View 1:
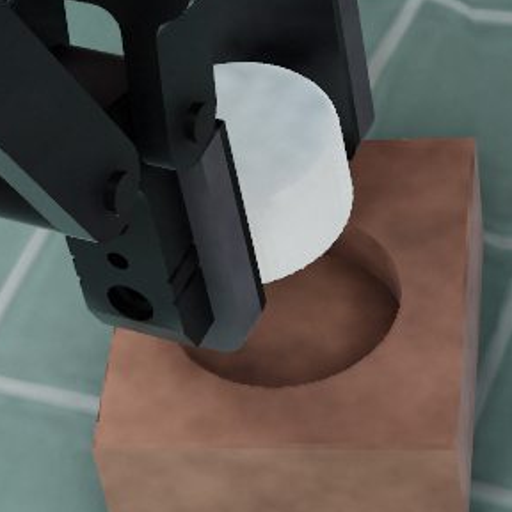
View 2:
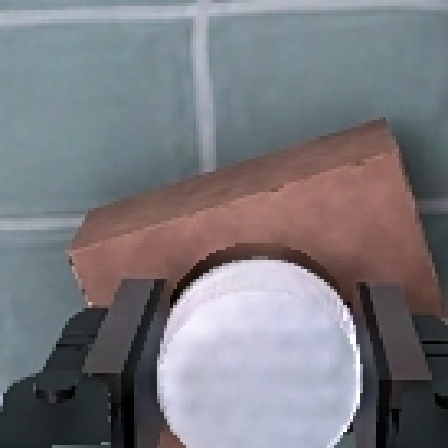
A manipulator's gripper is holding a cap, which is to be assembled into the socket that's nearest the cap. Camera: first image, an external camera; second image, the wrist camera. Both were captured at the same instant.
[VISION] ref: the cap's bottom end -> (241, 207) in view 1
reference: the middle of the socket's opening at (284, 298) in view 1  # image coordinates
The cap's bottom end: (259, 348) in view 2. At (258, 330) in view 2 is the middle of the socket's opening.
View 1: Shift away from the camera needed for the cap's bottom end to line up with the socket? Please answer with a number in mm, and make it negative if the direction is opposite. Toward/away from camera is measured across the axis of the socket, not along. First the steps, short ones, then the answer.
View 1: leading end at (241, 207), socket at (284, 298)
View 2: leading end at (259, 348), socket at (258, 330)
Let g be the gap along the axis, d the offset away from view 1's camera, and s the offset to the right in view 1
s ≈ -3.7 mm
In view 1 it looks 13.0 mm out along the axis: 0.68 g + 0.73 d + 0.01 s = 13.0
In view 2 it looks 2.9 mm out along the axis: 0.43 g - 0.49 d + 0.76 s = 2.9
Solving: g = 16.3 mm, d = 2.7 mm
So: -2.7
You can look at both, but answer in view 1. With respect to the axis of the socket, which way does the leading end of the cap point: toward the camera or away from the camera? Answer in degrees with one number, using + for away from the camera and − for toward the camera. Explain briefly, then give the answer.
If it were straight, the cap would be seen about 45° from end-on
It's seen about 46° from end-on
Its rear end leans 46 - 45 = 1° away from the camera, so its leading end points toward the camera
So: -1
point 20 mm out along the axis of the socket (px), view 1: (267, 198)
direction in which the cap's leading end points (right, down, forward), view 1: [0.16, 0.67, 0.72]
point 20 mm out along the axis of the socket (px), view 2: (257, 384)
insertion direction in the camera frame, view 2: [0.00, -0.37, 0.93]
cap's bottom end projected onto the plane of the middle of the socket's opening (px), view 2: (260, 306)
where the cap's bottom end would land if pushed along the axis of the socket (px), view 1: (255, 288)
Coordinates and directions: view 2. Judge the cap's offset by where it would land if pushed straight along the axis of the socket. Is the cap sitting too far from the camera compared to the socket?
No
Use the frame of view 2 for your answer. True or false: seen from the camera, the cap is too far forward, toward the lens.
True
